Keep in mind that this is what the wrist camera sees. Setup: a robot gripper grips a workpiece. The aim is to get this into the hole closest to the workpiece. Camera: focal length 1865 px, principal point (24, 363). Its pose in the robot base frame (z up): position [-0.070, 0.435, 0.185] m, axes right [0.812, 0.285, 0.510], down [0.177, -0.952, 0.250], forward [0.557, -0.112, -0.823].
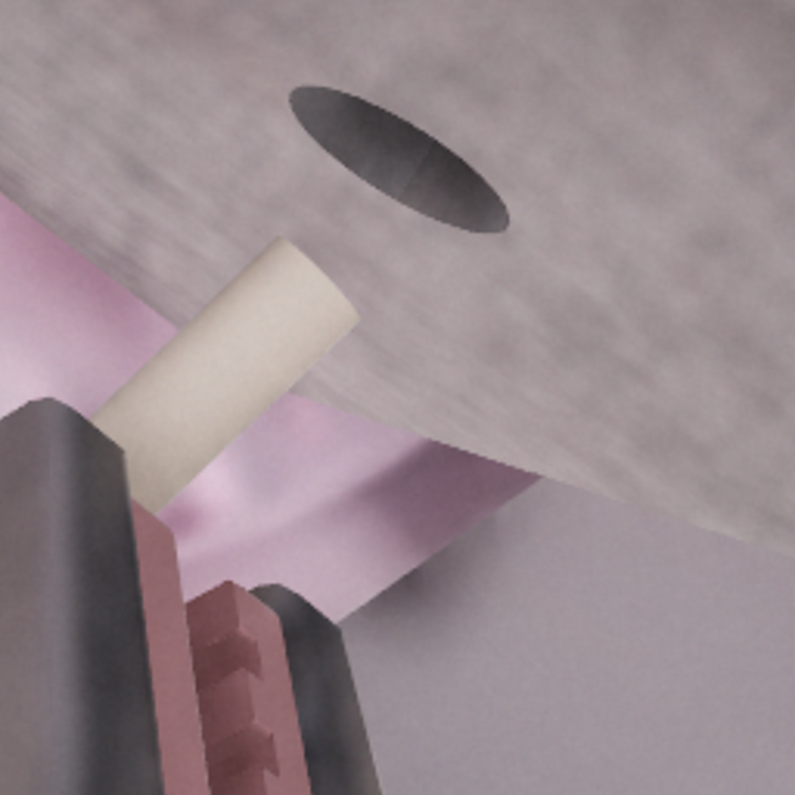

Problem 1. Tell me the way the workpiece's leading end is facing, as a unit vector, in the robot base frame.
[0.45, 0.87, 0.21]
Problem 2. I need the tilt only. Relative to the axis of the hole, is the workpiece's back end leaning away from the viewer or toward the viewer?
away
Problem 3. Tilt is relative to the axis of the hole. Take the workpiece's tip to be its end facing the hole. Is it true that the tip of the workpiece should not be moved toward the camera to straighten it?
Yes
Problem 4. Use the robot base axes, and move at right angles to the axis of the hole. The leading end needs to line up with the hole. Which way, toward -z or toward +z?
+z
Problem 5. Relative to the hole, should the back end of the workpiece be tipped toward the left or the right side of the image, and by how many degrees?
Toward the right side, 12.9 degrees
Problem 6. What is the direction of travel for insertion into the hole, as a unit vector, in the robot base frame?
[0.35, 0.94, 0.00]
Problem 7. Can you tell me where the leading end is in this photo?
(317, 278)
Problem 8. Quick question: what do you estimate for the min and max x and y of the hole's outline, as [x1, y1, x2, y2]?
[288, 85, 509, 233]
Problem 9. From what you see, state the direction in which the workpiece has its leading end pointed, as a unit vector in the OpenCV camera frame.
[0.72, -0.69, -0.02]
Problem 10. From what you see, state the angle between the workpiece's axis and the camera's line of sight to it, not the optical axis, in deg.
82.8
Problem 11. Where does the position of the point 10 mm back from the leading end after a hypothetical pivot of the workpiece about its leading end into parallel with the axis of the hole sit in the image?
(184, 482)
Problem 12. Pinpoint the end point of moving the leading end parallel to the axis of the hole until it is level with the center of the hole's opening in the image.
(386, 173)
